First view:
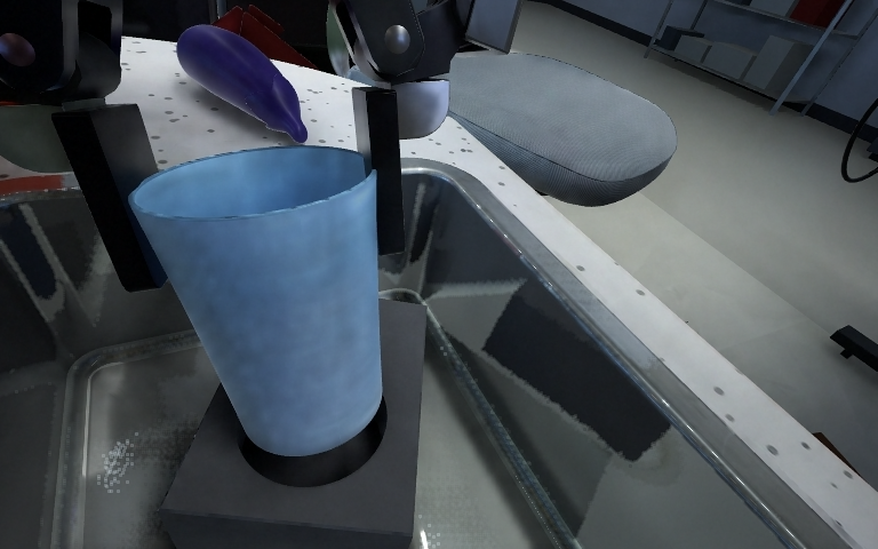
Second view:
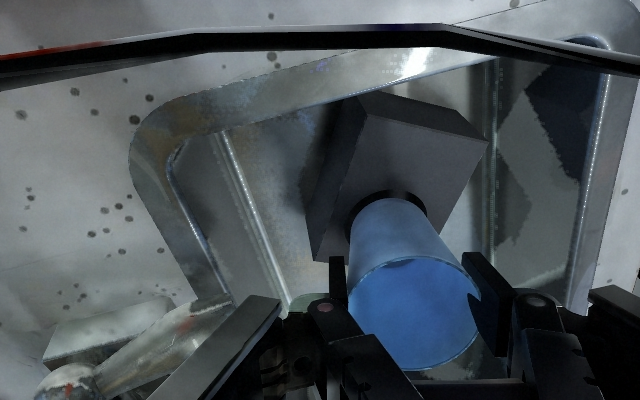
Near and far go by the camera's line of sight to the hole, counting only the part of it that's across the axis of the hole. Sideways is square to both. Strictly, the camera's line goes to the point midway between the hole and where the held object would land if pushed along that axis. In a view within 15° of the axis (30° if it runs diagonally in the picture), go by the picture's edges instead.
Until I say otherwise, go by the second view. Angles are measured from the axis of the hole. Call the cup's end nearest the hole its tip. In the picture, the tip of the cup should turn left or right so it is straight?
left
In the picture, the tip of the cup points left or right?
right
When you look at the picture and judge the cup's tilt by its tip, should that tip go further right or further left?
The tip should go further left.
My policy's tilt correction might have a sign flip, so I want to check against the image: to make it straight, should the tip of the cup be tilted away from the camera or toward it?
The tip should be tilted toward the camera.
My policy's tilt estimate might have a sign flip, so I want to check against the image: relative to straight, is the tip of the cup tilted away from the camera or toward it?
The tip is tilted away from the camera.
